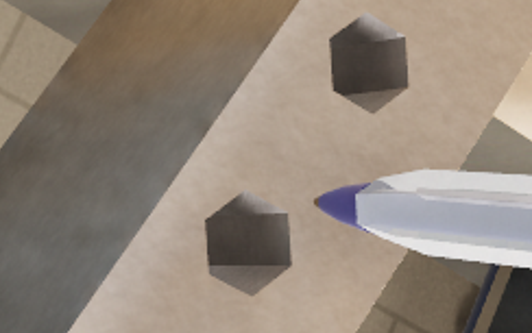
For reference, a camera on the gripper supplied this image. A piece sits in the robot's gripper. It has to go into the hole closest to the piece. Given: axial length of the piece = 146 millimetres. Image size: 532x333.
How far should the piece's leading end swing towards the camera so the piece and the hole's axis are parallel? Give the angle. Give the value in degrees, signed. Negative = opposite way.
+3

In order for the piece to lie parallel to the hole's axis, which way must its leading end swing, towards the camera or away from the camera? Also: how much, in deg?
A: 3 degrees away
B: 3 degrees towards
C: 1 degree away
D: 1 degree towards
B

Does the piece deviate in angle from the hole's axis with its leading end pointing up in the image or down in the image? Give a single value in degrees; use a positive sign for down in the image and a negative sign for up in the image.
-4

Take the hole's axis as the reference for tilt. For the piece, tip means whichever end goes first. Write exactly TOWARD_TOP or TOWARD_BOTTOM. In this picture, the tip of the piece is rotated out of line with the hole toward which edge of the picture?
TOWARD_TOP

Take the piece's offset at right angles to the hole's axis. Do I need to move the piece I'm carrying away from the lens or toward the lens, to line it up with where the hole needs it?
I need to move it toward the lens.
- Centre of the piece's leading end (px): x=316, y=201
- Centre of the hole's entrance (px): x=249, y=243
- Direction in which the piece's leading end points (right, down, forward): [-0.59, -0.06, 0.81]
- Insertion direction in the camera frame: [-0.62, 0.01, 0.78]
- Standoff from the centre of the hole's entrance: 11 mm
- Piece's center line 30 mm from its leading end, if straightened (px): x=482, y=194
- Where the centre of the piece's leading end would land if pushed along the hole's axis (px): x=267, y=204
